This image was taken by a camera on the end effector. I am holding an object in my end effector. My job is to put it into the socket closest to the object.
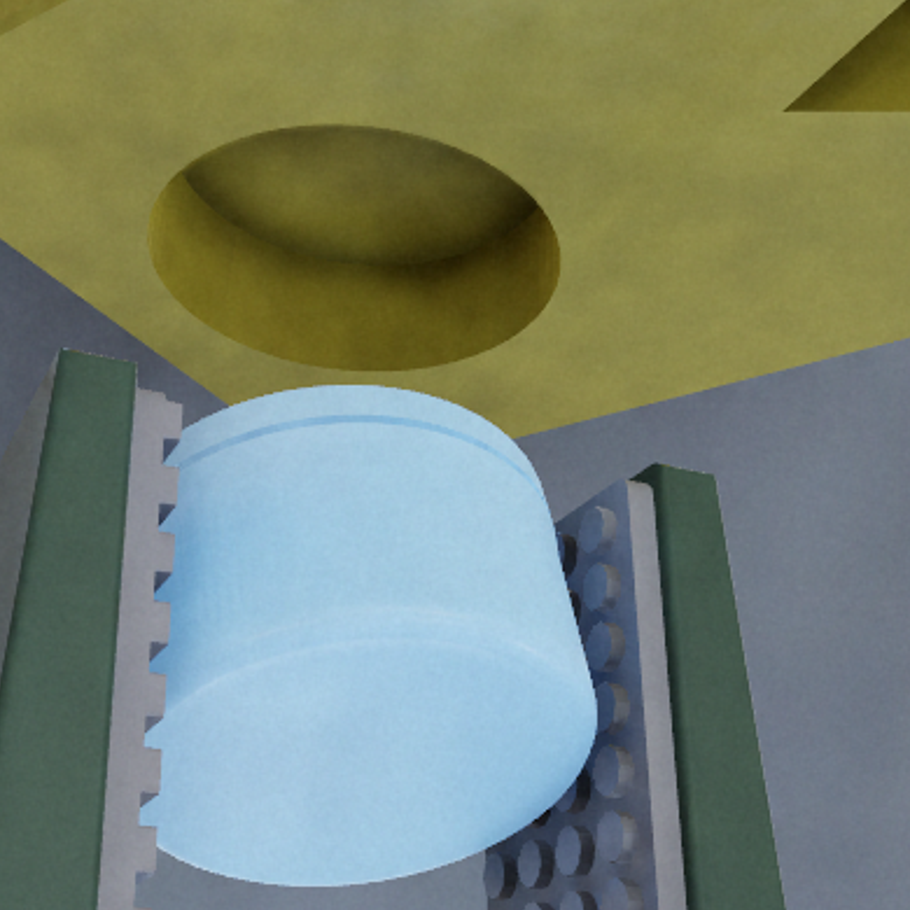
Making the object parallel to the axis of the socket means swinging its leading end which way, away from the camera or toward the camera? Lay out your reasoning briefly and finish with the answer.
If it were straight, the object would be seen about 65° from end-on
It's seen about 50° from end-on
Its tail end leans 65 - 50 = 15° toward the camera, so its leading end points away from the camera
Answer: Toward
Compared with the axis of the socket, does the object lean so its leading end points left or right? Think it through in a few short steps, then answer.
Leading end at (323,542)
10 mm back along its center line: (340,657)
If it were straight, that would be at (309,675)
The difference has a component of 28.1 px right
At about 14.98 px/mm, that's 28.1 / 14.98 = 1.9 mm
Its tail end leans asin(1.9 / 10) = 11° that way, so its leading end points left
Answer: Left
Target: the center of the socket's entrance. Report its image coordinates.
(352,262)
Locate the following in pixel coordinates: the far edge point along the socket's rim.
(341,370)
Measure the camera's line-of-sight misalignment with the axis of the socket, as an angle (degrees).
54°
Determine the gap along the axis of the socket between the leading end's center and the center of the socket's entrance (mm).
24.3 mm
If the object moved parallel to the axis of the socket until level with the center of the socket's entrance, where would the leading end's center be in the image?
(351,262)
